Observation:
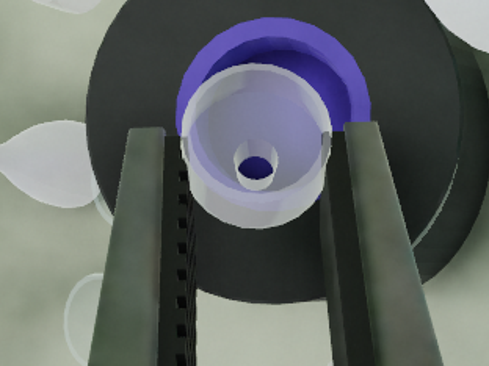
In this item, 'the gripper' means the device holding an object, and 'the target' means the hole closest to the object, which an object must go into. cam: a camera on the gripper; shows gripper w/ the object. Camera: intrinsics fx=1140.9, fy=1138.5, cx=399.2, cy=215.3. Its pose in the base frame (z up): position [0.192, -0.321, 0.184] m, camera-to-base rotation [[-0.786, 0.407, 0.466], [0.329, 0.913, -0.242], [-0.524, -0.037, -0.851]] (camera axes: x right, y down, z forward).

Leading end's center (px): (255, 173)
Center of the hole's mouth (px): (273, 113)
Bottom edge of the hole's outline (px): (272, 192)
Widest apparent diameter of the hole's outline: 158 px
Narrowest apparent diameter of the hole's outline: 155 px
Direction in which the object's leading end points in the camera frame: [-0.13, 0.29, 0.95]

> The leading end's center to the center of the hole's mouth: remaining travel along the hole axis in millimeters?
Can't tell exactly when looking along the axis: roughly 12 to 31 mm. A look from the side would settle it.
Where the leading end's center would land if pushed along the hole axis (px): (270, 182)
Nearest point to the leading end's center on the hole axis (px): (258, 98)
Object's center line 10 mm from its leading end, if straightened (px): (243, 166)

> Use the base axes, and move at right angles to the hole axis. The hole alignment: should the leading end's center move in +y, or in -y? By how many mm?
9.9 mm -y

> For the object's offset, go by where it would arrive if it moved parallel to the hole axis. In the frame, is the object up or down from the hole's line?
It's down from the line in the frame.

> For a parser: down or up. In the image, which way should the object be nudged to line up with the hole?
up

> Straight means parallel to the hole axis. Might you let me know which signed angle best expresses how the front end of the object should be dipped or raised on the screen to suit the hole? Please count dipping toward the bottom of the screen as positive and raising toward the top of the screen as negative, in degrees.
-13°

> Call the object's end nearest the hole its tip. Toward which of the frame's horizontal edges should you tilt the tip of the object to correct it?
Toward the top edge

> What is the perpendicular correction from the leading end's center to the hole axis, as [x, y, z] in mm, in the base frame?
[-4.3, -9.9, -0.3]

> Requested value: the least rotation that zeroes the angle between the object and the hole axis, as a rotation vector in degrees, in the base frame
[-7, 13, -7]

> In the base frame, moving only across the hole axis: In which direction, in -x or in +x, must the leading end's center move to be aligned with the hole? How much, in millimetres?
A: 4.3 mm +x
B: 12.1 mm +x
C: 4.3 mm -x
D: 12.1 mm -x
C

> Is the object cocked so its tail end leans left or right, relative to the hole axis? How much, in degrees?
9° right

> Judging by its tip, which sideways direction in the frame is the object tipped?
Left
